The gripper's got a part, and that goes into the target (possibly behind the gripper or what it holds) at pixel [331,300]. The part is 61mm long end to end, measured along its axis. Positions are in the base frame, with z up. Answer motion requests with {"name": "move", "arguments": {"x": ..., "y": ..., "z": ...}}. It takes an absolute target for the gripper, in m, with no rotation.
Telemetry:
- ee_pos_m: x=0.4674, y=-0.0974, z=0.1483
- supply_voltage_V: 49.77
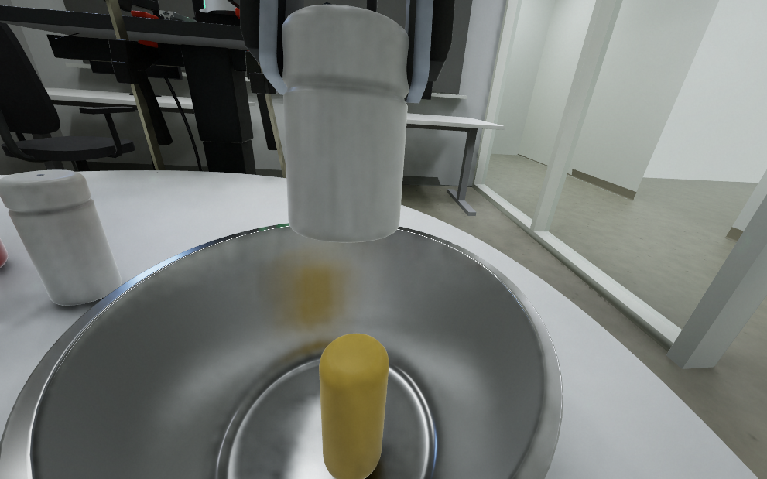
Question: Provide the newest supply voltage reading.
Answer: 49.77 V
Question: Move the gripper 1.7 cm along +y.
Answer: {"name": "move", "arguments": {"x": 0.4674, "y": -0.0804, "z": 0.1483}}
